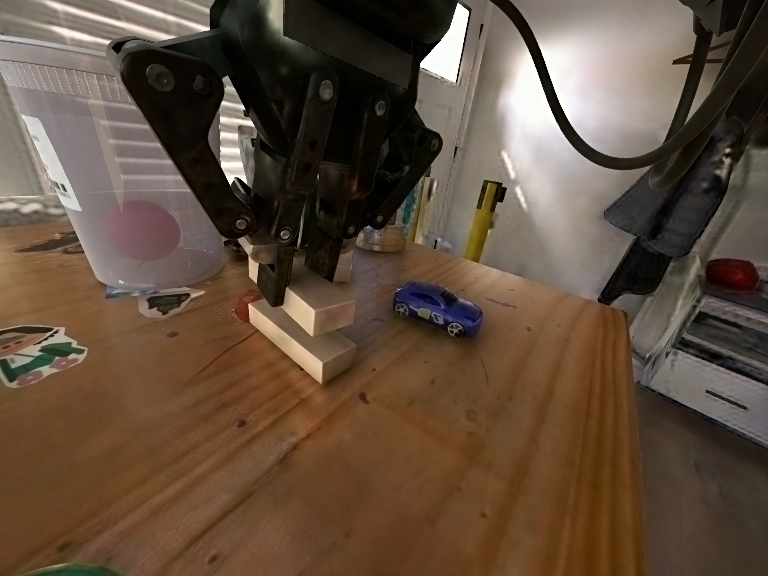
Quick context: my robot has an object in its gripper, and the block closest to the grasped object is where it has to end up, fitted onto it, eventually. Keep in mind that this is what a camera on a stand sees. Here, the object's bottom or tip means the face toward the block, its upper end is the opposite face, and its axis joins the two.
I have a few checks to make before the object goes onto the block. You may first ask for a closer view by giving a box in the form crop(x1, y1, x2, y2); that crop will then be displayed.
crop(210, 220, 420, 430)
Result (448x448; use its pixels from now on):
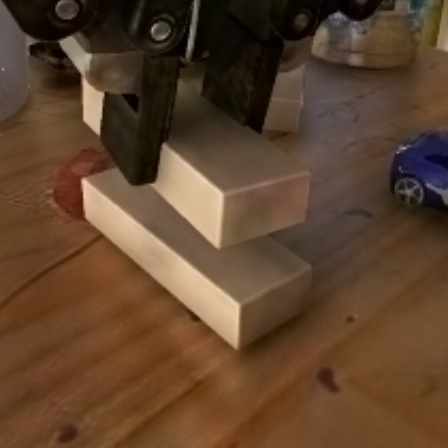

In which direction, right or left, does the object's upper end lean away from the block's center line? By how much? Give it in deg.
2.5° right

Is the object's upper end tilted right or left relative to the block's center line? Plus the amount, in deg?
2.5° right

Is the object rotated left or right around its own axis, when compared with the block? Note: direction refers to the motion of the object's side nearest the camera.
Left

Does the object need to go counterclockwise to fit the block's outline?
Yes

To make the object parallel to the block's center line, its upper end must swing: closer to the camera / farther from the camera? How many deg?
1.3° closer

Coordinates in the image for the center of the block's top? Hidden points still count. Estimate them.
(189,218)

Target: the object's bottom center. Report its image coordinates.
(184,167)

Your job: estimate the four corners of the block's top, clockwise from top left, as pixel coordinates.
(79,177), (154,154), (314,264), (237,306)

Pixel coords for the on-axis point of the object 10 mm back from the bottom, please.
(185,133)

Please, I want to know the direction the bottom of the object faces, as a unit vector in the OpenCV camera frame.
[-0.16, 0.90, 0.41]

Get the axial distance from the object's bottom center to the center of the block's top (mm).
16.9

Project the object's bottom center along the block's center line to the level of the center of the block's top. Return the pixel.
(184,220)

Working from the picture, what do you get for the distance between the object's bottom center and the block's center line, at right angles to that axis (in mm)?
1.7
